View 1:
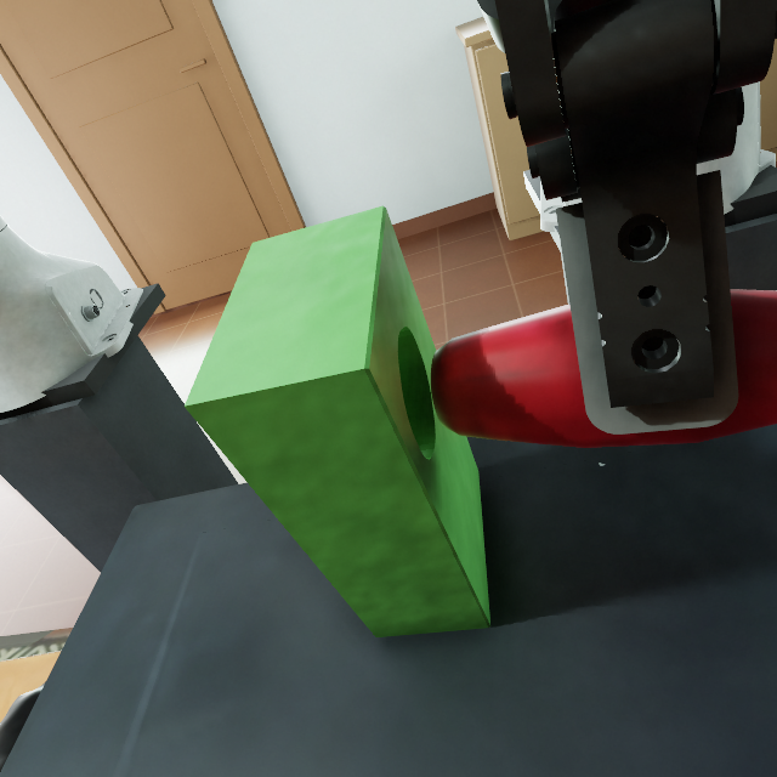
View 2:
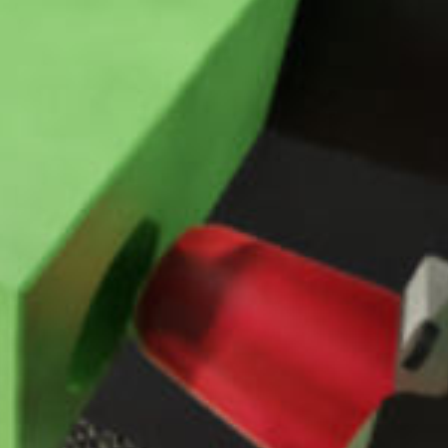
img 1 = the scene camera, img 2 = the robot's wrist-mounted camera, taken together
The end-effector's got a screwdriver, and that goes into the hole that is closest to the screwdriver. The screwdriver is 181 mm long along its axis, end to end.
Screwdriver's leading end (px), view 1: (436, 388)
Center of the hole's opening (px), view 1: (418, 392)
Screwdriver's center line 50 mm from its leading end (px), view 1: (693, 364)
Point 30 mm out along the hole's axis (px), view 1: (565, 363)
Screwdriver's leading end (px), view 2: (151, 272)
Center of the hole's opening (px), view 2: (116, 303)
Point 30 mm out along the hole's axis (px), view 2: (312, 391)
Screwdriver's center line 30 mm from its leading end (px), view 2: (337, 379)
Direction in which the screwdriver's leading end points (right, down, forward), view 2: [-0.86, -0.49, 0.13]
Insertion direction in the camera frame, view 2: [-0.91, -0.37, 0.21]
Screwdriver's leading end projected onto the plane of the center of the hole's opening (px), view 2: (133, 263)
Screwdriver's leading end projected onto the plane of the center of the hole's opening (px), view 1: (423, 391)
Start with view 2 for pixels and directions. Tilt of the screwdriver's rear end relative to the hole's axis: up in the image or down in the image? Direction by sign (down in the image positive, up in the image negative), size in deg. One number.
6
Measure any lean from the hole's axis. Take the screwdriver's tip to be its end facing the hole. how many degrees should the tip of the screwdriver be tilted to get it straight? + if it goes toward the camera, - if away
-6°
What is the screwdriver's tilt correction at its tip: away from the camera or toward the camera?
The tip needs 6° away from the camera.
